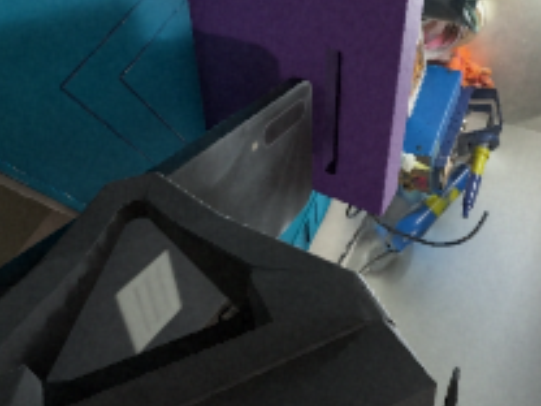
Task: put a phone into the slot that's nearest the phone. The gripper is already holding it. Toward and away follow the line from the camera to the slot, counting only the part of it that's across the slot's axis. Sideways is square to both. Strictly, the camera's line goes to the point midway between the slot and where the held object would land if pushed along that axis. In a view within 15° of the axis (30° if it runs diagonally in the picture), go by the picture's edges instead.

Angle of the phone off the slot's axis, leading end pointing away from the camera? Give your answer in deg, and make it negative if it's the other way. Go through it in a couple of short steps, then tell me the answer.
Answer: Leading end at (307, 139)
50 mm back along its center line: (247, 195)
If it were straight, that would be at (246, 194)
The difference has a component of 0.1 px away from the camera
At about 1.41 px/mm, that's 0.1 / 1.41 = 0.1 mm
Its tail end leans asin(0.1 / 50) = 0° that way
Answer: 0
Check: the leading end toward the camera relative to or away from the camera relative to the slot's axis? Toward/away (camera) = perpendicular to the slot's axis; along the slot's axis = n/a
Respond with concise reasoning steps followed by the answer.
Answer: Leading end at (307, 139), slot at (331, 116)
Gap along the axis ≈ 17.4 mm
Pushed straight in, it lands at (323, 124)
Its miss has a component of 11.5 px away from the camera
Scale that way ≈ 1.43 px/mm
Offset = 11.5 / 1.43 = 8.0 mm
Answer: Away
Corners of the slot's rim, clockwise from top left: (326, 47), (342, 50), (336, 176), (322, 171)
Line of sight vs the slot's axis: 38°
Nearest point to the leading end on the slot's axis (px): (315, 131)
